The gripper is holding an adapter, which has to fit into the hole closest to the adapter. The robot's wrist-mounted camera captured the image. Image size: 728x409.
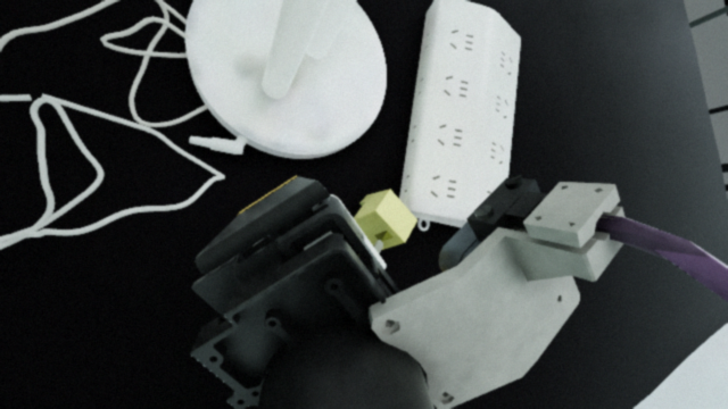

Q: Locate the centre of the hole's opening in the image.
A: [383, 236]
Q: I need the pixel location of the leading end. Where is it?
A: [374, 242]
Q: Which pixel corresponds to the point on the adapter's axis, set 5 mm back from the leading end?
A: [371, 247]
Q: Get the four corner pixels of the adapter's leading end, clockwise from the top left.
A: [364, 241], [379, 238], [384, 244], [368, 247]
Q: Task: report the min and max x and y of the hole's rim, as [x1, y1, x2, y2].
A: [373, 230, 393, 242]
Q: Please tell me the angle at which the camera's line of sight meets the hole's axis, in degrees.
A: 54
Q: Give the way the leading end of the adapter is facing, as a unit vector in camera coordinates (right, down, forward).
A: [0.41, -0.61, 0.68]
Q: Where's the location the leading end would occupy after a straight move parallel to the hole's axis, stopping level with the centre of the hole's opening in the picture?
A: [379, 234]
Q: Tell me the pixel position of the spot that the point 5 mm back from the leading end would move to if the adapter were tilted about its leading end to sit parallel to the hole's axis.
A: [371, 247]
